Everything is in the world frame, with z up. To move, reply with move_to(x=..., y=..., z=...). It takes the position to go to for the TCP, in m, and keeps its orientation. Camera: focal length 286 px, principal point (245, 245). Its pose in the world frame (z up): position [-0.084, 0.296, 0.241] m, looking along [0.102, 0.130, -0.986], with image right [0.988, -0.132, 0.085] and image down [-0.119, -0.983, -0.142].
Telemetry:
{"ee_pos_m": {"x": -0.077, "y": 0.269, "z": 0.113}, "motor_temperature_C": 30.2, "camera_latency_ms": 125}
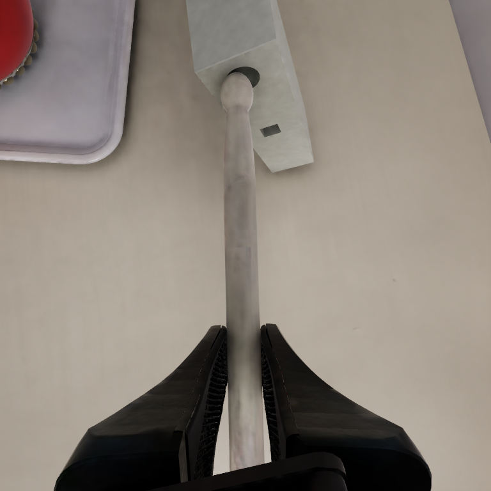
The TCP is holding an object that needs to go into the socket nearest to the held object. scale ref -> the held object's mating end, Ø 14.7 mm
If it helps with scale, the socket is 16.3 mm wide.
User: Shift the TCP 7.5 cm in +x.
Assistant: move_to(x=-0.002, y=0.269, z=0.113)

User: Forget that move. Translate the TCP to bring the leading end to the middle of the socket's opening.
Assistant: move_to(x=-0.074, y=0.270, z=0.109)
